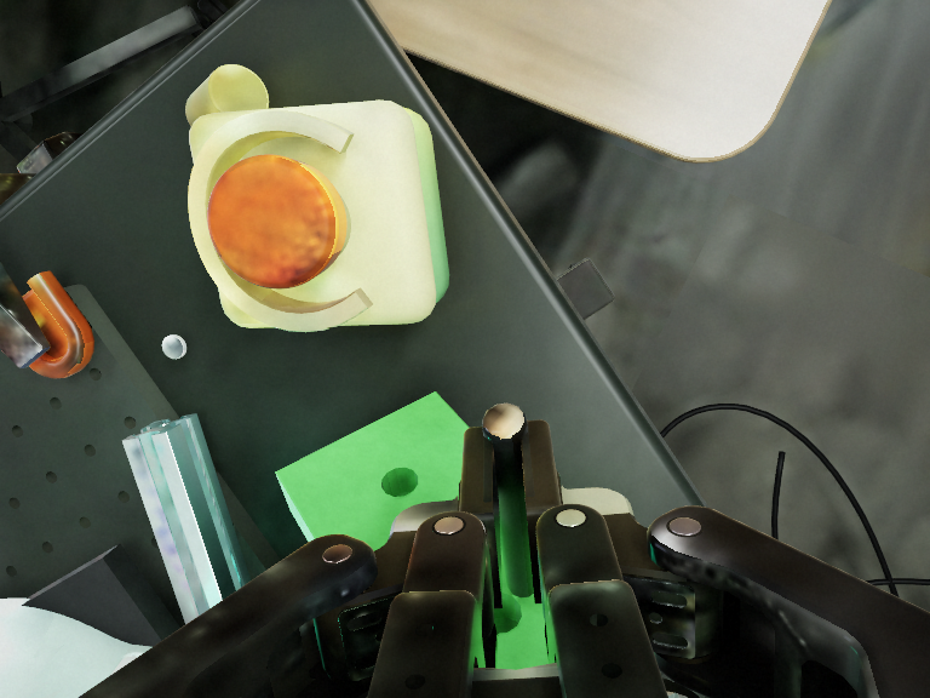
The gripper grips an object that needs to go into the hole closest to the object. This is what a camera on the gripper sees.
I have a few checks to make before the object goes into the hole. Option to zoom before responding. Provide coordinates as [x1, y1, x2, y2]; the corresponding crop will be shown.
[410, 500, 600, 690]
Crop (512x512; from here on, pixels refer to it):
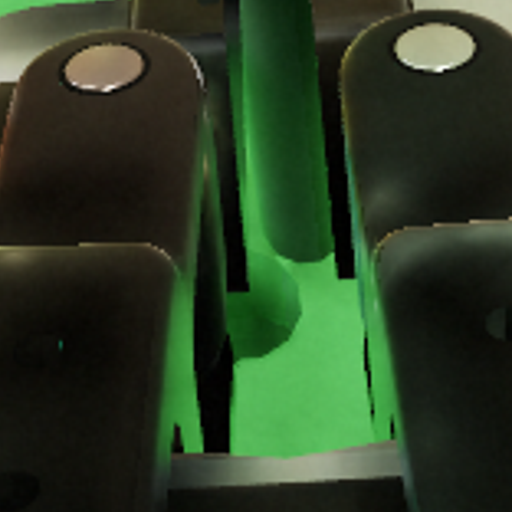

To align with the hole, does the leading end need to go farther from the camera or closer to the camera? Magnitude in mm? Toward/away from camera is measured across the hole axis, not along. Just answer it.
5.1 mm closer

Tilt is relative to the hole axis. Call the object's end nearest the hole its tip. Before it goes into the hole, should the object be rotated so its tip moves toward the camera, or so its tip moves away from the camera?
It should be rotated so its tip moves toward the camera.

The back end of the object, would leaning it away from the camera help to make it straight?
Yes
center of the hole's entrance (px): (240, 304)
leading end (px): (304, 227)
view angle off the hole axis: 31.2 deg
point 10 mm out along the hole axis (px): (233, 253)
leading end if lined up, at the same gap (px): (236, 276)
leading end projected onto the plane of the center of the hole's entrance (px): (307, 255)
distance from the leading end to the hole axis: 9.5 mm
